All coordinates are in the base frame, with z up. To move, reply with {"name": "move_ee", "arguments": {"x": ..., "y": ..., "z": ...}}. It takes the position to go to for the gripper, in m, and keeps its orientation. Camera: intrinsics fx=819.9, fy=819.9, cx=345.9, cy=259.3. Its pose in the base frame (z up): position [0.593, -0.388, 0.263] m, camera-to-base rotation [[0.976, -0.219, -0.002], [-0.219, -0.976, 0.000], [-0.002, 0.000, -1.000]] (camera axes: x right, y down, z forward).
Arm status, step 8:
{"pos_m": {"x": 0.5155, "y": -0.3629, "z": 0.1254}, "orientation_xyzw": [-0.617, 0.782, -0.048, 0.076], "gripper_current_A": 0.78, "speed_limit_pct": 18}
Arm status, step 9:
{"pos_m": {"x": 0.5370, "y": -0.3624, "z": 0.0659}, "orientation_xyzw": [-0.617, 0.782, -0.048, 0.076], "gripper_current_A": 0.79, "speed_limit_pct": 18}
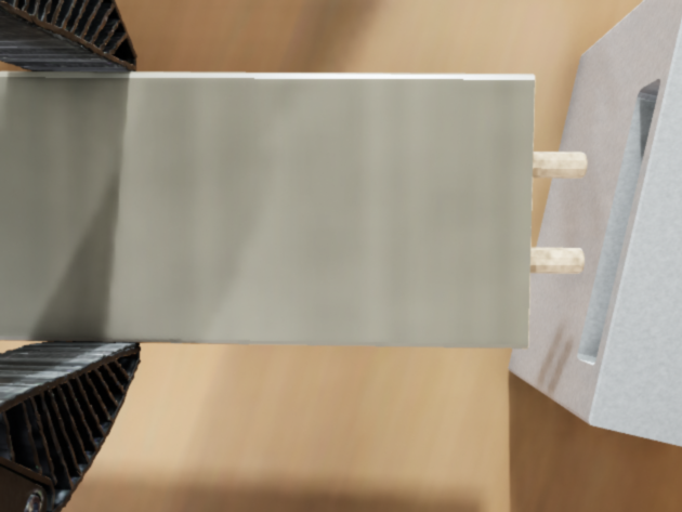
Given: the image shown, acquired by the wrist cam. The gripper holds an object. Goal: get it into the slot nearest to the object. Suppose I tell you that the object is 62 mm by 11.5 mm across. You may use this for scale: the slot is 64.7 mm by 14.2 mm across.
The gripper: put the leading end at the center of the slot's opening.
{"name": "move_ee", "arguments": {"x": 0.5431, "y": -0.3662, "z": 0.0691}}
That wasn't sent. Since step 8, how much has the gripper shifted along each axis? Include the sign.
{"x": 0.0215, "y": 0.0005, "z": -0.0595}
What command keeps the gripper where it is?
{"name": "move_ee", "arguments": {"x": 0.5370, "y": -0.3624, "z": 0.0659}}
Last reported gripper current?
0.79 A
